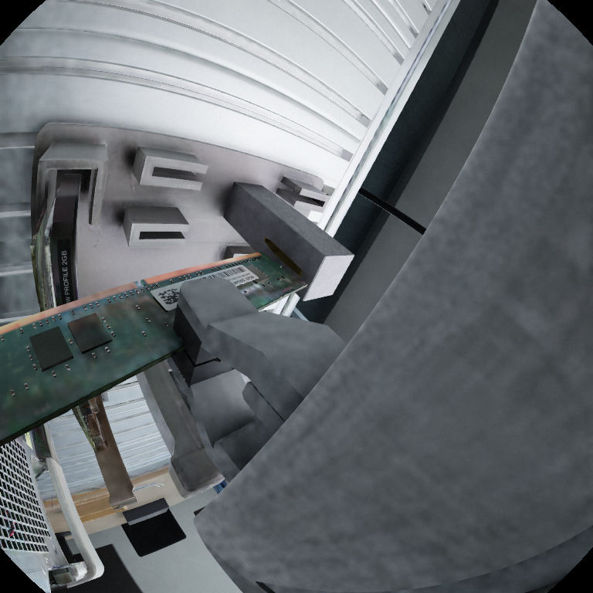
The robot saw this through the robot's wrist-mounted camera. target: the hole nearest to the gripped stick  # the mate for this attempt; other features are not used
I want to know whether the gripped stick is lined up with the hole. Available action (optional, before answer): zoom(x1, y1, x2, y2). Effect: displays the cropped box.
zoom(40, 100, 340, 400)
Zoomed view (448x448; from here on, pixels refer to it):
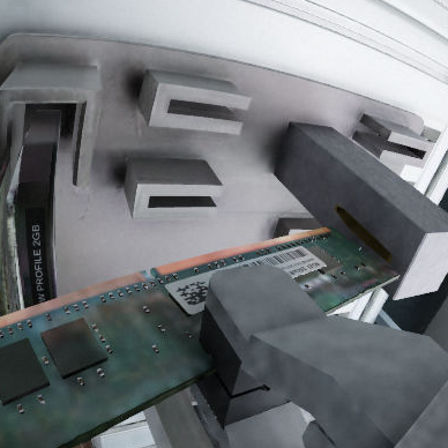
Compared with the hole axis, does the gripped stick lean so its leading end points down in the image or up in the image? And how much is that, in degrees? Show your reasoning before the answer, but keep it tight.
Leading end at (363, 250)
50 mm back along its center line: (258, 287)
If it were straight, that would be at (226, 265)
The difference has a component of 22.1 px down in the image
At about 3.88 px/mm, that's 22.1 / 3.88 = 5.7 mm
Its rear end leans asin(5.7 / 50) = 7° that way, so its leading end points up in the image
Final answer: Up, 7°
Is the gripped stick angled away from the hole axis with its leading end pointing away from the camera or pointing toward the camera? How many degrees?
Away, 16°
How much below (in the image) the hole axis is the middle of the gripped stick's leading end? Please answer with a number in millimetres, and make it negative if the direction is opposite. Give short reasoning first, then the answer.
Leading end at (363, 250), hole at (360, 231)
Gap along the axis ≈ 5.5 mm
Pushed straight in, it lands at (375, 249)
Its miss has a component of 18.9 px down in the image
Scale that way ≈ 2.78 px/mm
Offset = 18.9 / 2.78 = 6.8 mm
Final answer: 6.8
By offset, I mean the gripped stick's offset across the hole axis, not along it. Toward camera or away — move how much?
6.8 mm away from the camera.
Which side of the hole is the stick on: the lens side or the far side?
the lens side
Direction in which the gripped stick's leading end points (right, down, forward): [0.48, -0.26, 0.84]
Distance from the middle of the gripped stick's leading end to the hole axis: 9.6 mm
